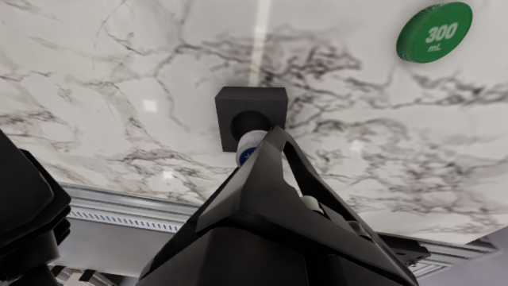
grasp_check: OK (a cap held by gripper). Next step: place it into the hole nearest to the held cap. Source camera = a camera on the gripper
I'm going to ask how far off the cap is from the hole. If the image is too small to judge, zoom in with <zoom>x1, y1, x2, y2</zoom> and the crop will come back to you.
<zoom>200, 60, 320, 180</zoom>
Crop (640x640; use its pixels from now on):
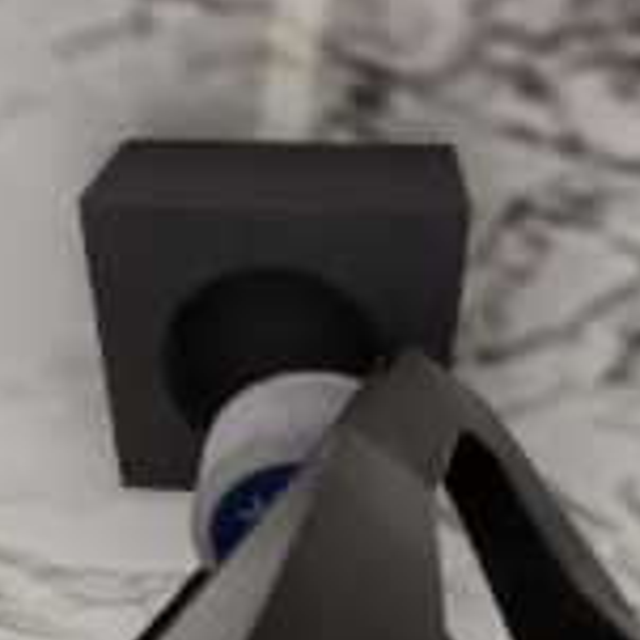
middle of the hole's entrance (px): (271, 370)
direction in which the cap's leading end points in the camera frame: [0.08, -0.58, 0.81]
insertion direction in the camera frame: [0.07, -0.58, 0.81]
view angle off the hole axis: 31.2°
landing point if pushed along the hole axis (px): (318, 420)
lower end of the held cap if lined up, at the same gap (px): (263, 414)

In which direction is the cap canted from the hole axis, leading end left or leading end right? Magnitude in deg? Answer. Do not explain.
right, 0.6°

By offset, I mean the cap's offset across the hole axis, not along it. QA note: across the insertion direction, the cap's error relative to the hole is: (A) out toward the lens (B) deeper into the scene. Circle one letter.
B

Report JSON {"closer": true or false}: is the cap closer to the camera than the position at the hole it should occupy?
{"closer": false}
